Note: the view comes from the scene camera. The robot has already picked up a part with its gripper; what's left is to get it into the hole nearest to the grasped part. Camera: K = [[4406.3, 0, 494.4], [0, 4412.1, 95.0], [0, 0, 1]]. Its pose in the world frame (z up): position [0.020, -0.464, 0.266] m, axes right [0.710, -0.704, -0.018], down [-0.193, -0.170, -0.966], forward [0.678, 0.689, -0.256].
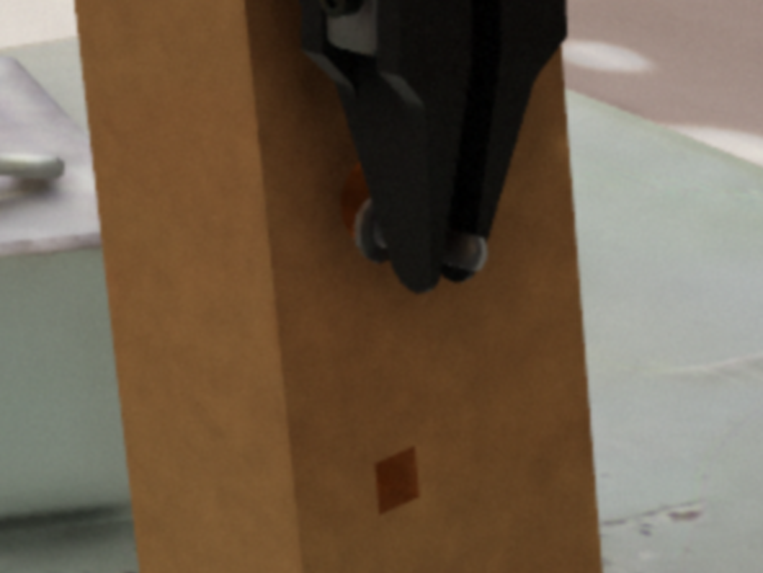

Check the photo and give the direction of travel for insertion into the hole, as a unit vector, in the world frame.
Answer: [0.00, 1.00, 0.00]

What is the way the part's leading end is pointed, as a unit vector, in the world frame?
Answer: [0.00, 1.00, 0.00]

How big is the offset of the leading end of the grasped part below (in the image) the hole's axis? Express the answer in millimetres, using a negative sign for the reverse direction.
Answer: 3.4

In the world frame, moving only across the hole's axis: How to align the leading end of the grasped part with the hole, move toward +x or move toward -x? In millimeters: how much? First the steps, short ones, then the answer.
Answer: Move toward the bottom of the picture ≈ -3.4 mm, along [-0.40, 0.00, -0.92]
Move away from the viewer ≈ 3.9 mm, along [0.92, 0.00, -0.40]
x: -3.4 × -0.4 + 3.9 × 0.92 = 4.9 mm
=> +x, 4.9 mm

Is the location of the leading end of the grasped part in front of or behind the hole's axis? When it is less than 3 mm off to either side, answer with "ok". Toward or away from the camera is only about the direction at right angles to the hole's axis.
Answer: In front

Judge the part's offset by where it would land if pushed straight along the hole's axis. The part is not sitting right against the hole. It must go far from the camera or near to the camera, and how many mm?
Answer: Far from the camera, by 3.9 mm.

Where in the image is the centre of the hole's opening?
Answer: (370, 199)

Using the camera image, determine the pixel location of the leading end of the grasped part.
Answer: (370, 225)

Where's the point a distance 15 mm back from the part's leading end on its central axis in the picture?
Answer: (445, 246)

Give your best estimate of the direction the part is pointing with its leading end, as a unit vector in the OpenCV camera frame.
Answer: [-0.70, -0.17, 0.69]

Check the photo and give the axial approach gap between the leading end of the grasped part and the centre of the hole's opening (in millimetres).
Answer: 5.1 mm

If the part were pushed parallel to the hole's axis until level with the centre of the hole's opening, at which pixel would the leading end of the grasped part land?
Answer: (345, 218)

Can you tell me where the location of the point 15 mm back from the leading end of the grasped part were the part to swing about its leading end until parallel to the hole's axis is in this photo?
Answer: (446, 246)
